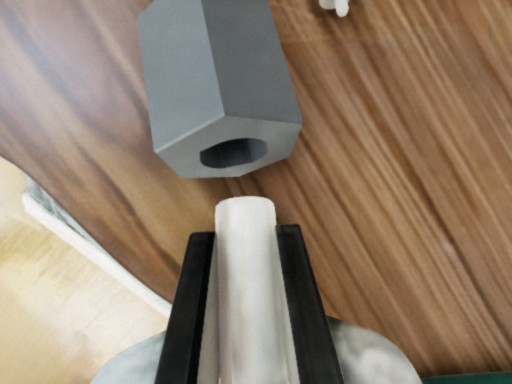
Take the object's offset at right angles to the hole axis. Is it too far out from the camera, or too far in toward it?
Too far out from the camera, 10.3 mm.

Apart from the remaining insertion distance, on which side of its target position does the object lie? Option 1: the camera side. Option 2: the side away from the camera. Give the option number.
2

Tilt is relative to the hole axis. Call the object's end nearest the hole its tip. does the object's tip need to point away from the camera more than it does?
no

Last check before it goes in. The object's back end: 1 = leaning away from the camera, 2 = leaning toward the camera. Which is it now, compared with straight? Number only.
2

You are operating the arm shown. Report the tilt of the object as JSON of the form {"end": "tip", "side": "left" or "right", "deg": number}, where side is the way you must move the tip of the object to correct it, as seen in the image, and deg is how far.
{"end": "tip", "side": "left", "deg": 8}

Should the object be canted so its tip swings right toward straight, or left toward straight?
Left

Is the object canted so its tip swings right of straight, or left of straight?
Right
